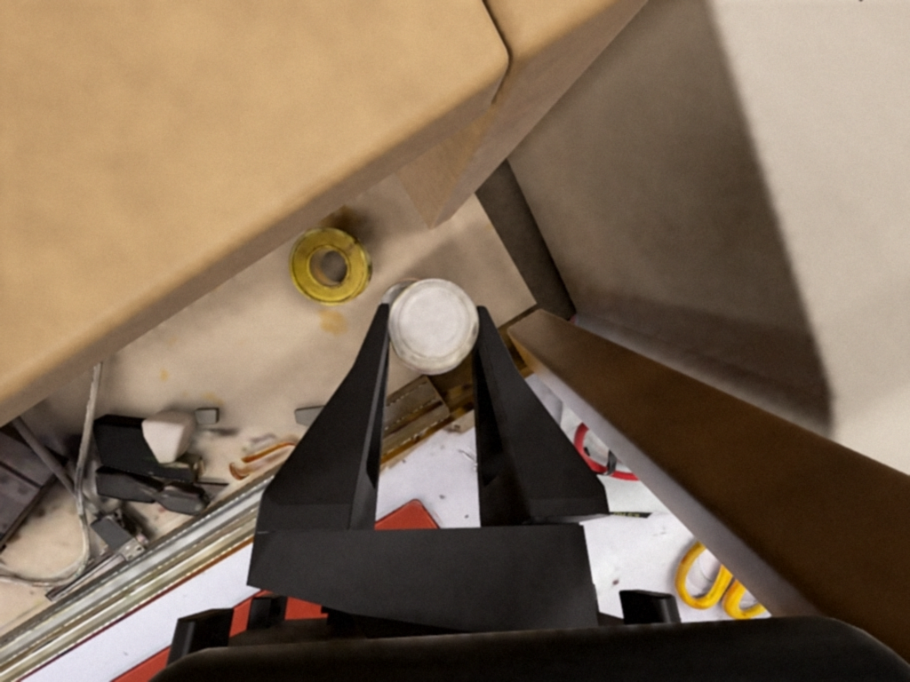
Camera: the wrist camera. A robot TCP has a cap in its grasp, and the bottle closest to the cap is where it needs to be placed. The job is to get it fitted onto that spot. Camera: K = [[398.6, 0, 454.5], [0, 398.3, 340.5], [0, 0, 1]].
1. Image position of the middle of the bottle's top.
[410, 317]
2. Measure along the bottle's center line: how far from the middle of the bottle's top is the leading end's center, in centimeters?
Can't tell exactly when looking along the axis: about 0 to 1.3 cm. A look from the side would settle it.
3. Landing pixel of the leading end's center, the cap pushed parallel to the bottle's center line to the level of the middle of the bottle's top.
[431, 327]
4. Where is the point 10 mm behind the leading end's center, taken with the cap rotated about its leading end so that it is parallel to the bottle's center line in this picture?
[433, 336]
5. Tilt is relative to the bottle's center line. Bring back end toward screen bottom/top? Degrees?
Toward screen bottom, 23°
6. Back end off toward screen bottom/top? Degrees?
Toward screen top, 23°
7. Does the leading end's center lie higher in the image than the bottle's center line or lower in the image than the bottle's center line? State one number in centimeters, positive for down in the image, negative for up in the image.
0.4
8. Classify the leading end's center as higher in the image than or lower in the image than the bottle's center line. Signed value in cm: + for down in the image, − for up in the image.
0.4
